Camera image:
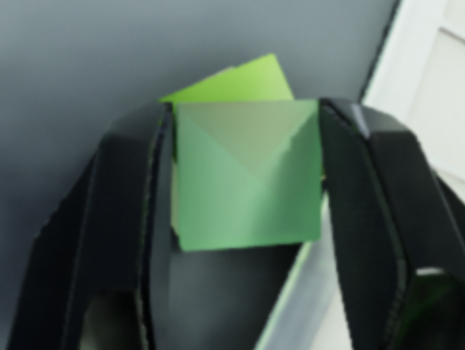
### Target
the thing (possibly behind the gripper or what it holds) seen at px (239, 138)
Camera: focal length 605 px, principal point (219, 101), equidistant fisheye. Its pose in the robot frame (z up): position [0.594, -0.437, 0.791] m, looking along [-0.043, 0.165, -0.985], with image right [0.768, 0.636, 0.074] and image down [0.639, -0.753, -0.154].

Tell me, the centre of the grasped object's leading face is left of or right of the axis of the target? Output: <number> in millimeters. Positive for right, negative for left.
+1.0

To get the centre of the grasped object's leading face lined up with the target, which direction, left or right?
left

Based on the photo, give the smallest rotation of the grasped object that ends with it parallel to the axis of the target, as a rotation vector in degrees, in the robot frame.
[-2, -11, 0]

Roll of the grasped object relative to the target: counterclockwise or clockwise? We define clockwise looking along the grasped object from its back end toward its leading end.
clockwise

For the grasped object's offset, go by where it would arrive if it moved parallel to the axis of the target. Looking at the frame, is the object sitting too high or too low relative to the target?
Too low

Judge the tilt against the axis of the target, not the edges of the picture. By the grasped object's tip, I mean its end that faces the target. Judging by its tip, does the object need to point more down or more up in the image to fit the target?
down

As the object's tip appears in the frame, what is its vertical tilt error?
Tip tilted up

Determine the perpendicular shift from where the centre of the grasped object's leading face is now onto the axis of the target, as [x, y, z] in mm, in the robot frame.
[-5.1, 4.6, 0.0]

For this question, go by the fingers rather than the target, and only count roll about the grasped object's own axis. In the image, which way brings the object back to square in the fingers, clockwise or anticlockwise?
clockwise

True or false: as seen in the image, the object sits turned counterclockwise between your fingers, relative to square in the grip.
True

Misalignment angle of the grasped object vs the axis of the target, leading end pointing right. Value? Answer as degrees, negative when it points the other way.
-7

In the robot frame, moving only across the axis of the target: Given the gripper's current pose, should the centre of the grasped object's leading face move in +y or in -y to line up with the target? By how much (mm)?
+y, 4.6 mm

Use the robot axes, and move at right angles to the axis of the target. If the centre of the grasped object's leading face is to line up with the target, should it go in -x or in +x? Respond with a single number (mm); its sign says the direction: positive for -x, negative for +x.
+5.1
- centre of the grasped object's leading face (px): (248, 172)
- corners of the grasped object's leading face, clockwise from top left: (175, 102), (314, 99), (316, 237), (179, 247)
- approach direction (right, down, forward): [-0.07, 0.15, 0.99]
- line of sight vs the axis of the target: 8°

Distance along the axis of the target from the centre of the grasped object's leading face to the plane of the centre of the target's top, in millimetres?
Unclear from nearly end-on: probably 0 to 12 mm. A look from the side would settle it.
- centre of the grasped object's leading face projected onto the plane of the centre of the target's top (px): (245, 173)
